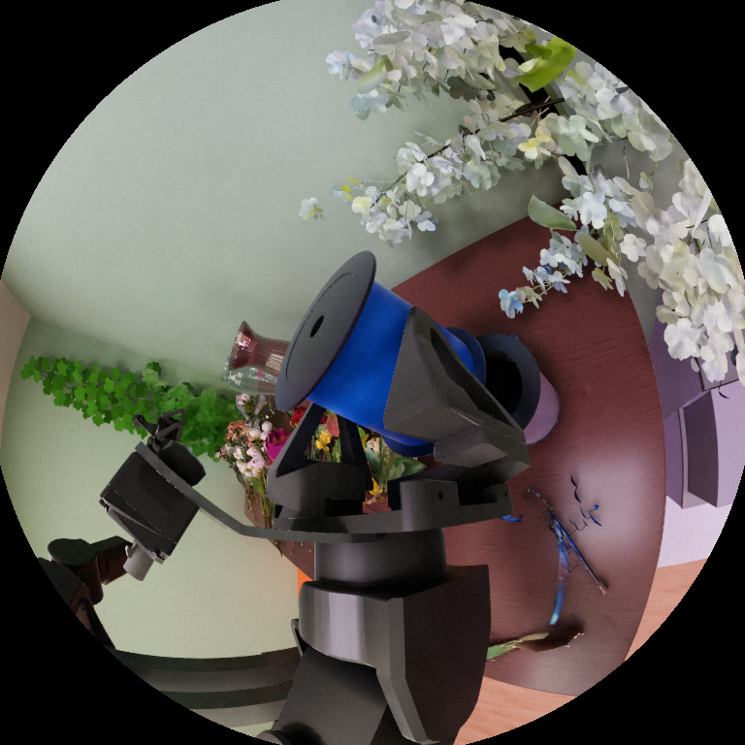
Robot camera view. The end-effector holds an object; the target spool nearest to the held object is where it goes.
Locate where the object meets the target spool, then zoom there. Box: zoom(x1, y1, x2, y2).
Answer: zoom(240, 210, 640, 610)
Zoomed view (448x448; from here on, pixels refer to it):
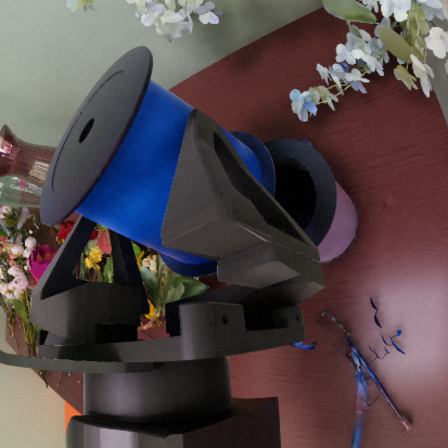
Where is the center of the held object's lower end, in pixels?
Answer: (207, 200)
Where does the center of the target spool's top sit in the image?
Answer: (273, 200)
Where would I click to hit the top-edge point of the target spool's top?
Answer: (293, 138)
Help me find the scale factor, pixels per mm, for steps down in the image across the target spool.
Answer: 1.5
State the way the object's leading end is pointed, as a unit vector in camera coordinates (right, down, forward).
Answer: [0.77, 0.42, 0.48]
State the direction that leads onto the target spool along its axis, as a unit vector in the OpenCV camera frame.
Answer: [0.76, 0.25, 0.59]
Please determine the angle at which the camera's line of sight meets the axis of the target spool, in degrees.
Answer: 30°
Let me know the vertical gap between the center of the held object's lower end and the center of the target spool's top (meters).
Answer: 0.0347 m
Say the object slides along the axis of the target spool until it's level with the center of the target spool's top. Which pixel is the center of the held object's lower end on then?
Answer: (238, 210)
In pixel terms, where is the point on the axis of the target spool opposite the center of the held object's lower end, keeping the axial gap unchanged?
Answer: (245, 188)
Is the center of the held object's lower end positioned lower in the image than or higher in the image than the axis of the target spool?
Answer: Lower
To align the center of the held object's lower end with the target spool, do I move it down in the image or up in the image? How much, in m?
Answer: Up, 0.0145 m
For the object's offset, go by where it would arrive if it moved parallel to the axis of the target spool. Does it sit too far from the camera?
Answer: Yes.
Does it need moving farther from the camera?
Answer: No.
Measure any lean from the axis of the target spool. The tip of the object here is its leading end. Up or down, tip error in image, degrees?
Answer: Down 9°
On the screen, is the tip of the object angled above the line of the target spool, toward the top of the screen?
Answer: No
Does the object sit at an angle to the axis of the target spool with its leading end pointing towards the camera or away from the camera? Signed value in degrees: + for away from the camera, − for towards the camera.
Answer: -8
